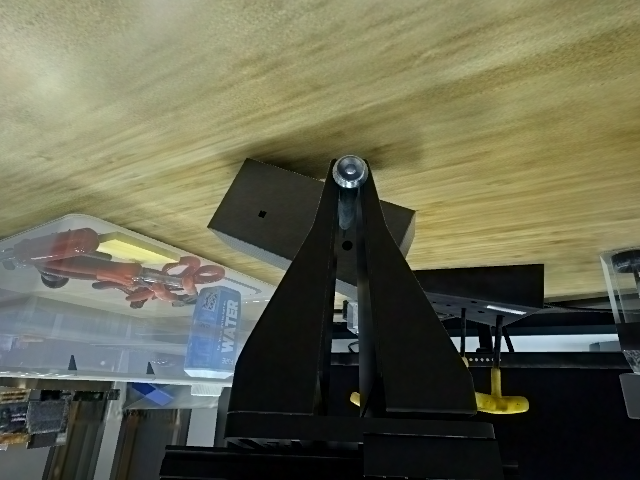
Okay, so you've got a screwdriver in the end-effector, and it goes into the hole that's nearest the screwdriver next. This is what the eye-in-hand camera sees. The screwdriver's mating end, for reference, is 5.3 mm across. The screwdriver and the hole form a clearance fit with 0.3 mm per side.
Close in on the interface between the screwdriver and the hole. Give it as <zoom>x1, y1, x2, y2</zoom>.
<zoom>290, 180, 390, 280</zoom>
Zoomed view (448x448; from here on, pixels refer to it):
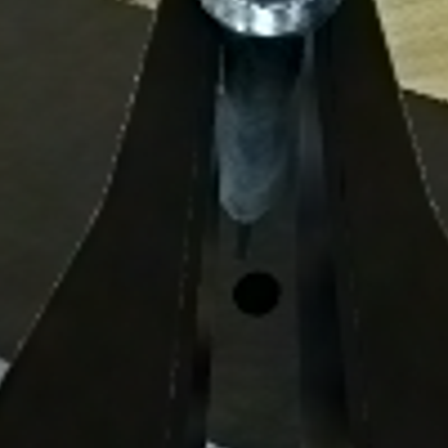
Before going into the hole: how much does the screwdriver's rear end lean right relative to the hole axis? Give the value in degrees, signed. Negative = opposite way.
7
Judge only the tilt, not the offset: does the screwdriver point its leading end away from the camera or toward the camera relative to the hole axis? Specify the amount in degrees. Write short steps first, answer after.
Leading end at (239, 262)
50 mm back along its center line: (253, 130)
If it were straight, that would be at (158, 62)
The difference has a component of 92.8 px toward the camera
At about 9.58 px/mm, that's 92.8 / 9.58 = 9.7 mm
Its rear end leans asin(9.7 / 50) = 11° that way, so its leading end points away from the camera
So: away, 11°
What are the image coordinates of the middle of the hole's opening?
(256, 293)
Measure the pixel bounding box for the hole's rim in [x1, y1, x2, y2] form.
[233, 271, 280, 315]
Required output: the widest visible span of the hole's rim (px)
48 px
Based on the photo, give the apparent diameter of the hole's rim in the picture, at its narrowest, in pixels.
44 px
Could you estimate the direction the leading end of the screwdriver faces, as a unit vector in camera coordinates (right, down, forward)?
[0.03, 0.23, 0.97]
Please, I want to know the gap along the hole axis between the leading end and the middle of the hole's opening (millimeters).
11.2 mm
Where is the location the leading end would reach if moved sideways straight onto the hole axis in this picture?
(243, 260)
